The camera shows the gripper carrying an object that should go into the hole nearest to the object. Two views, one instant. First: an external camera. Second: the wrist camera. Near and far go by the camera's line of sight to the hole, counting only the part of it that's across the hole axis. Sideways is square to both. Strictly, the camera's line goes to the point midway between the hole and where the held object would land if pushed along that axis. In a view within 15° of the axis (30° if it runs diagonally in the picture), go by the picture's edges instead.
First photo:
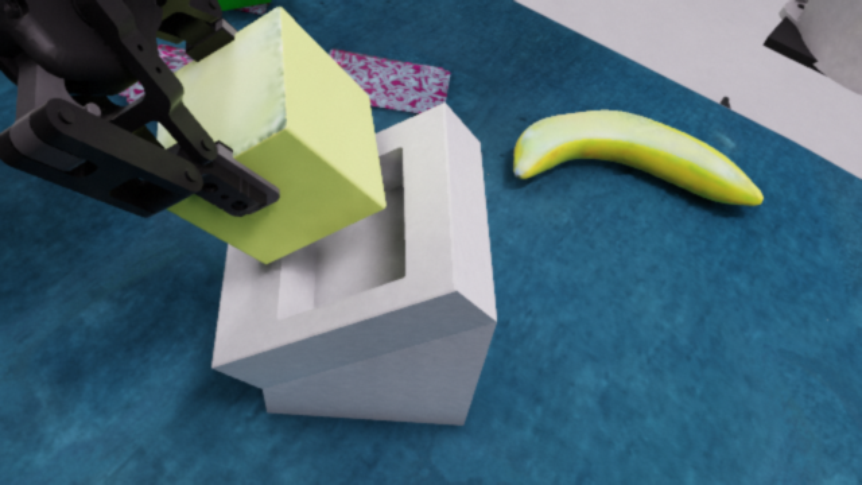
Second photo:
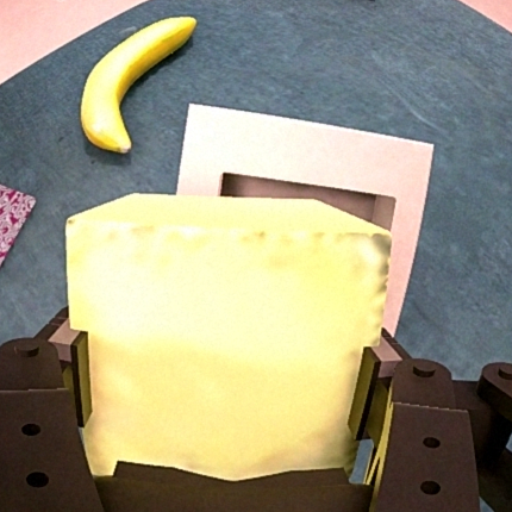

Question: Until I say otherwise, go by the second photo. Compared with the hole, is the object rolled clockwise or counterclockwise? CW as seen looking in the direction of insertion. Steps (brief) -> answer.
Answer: Across its leading end, its midline runs from (130, 281) to (310, 288)
Matched to the hole, that would run from (130, 273) to (309, 297)
So it's rolled about 6° counterclockwise
So: counterclockwise

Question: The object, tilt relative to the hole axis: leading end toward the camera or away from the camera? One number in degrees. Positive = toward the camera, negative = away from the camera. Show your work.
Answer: Leading end at (220, 287)
50 mm back along its center line: (221, 344)
If it were straight, that would be at (210, 347)
The difference has a component of 2.4 px toward the camera
At about 3.25 px/mm, that's 2.4 / 3.25 = 0.7 mm
Its tail end leans asin(0.7 / 50) = 1° that way, so its leading end points away from the camera
So: -1

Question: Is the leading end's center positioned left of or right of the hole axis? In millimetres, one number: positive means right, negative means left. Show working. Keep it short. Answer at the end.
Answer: Leading end at (220, 287), hole at (296, 272)
Gap along the axis ≈ 8.7 mm
Pushed straight in, it lands at (221, 280)
Its miss has a component of 75.2 px left
Scale that way ≈ 2.49 px/mm
Offset = 75.2 / 2.49 = 30.2 mm
So: -30.2

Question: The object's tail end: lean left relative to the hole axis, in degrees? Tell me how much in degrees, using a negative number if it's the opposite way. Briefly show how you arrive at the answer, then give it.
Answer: Leading end at (220, 287)
50 mm back along its center line: (221, 344)
If it were straight, that would be at (210, 347)
The difference has a component of 11.1 px right
At about 3.73 px/mm, that's 11.1 / 3.73 = 3.0 mm
Its tail end leans asin(3.0 / 50) = 3° that way, so its leading end points left
So: -3
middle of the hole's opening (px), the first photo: (340, 232)
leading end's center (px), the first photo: (319, 179)
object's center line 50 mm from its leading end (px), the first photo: (249, 125)
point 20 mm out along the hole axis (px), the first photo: (313, 212)
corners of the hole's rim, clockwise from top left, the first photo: (287, 195), (403, 145), (406, 277), (276, 320)
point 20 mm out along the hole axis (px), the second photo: (303, 289)
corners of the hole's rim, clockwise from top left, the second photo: (221, 170), (397, 196), (360, 357), (196, 339)
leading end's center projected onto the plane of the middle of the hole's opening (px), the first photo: (330, 187)
